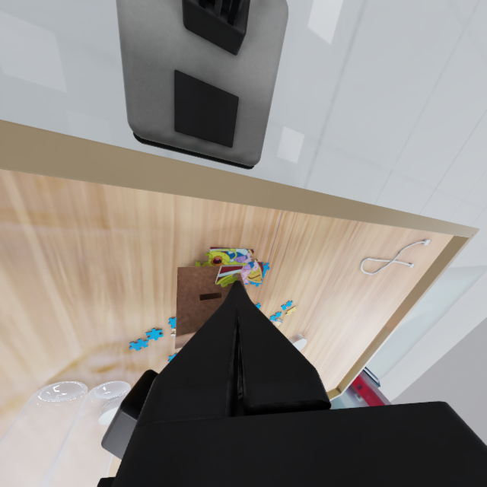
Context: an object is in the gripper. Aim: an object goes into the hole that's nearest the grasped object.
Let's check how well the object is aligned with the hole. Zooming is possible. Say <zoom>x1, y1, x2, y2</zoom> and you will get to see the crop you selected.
<zoom>170, 220, 270, 320</zoom>
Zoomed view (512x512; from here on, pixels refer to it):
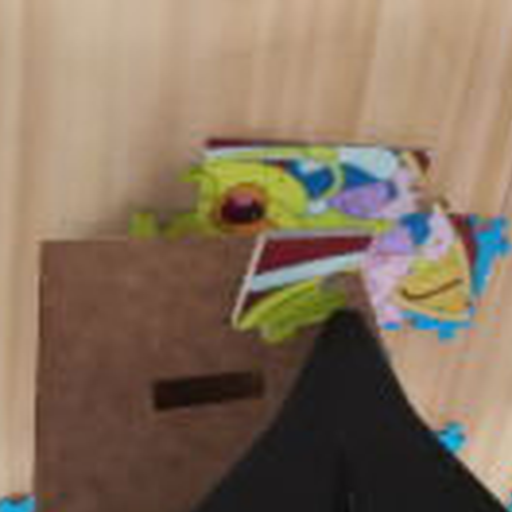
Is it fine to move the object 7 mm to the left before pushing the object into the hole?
Yes. It's already straight, so go ahead.
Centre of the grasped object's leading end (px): (276, 337)
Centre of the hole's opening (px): (210, 389)
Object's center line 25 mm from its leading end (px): (320, 232)
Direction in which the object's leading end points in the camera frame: [-0.31, 0.73, 0.61]
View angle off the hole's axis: 29 degrees
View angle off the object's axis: 34 degrees
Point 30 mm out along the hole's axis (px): (244, 286)
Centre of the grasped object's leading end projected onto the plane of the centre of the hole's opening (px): (247, 406)
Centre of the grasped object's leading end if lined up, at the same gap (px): (233, 318)
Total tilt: 1 degree
